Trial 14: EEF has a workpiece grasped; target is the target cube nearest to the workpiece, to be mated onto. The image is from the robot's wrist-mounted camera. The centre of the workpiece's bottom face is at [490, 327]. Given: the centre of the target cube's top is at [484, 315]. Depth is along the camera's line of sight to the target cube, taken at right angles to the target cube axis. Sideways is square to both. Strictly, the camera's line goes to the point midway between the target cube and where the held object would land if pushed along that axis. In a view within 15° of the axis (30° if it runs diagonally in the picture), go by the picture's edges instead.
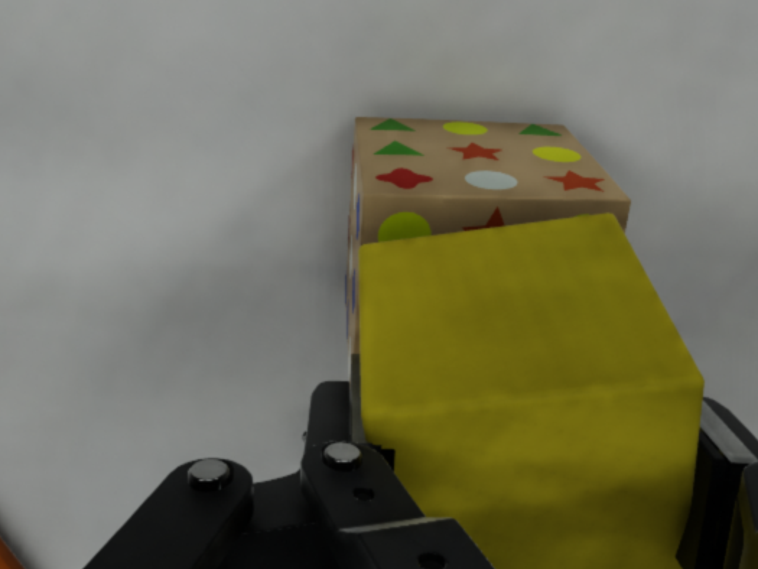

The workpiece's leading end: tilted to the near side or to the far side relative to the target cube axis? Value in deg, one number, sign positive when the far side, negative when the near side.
-5
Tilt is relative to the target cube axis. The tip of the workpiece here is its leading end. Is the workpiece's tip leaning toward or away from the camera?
It's leaning toward the camera.
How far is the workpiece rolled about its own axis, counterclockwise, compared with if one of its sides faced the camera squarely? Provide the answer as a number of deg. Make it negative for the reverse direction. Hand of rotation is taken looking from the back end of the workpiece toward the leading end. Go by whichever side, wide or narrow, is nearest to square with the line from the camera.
-7
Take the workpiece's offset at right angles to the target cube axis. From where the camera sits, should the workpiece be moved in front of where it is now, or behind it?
in front
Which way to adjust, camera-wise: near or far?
Near.
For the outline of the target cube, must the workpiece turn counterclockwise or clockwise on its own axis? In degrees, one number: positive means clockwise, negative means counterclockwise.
11
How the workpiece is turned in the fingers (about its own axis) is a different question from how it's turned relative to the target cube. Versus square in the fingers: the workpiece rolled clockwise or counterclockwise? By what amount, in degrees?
Counterclockwise, 10 degrees
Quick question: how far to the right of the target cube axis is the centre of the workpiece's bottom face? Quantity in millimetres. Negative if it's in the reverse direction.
0.4
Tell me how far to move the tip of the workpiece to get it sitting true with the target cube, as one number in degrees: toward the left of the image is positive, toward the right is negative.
4°
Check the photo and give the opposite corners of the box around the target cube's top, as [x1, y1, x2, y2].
[351, 195, 636, 420]
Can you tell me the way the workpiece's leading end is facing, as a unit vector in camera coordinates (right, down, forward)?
[0.04, -0.55, 0.84]
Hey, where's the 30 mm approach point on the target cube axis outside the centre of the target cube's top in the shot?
[512, 398]
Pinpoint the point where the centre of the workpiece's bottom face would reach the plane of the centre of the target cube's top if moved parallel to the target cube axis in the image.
[487, 319]
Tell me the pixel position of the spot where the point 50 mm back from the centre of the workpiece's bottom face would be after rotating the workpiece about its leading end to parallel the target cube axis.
[547, 490]
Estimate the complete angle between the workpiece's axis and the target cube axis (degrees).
6 degrees
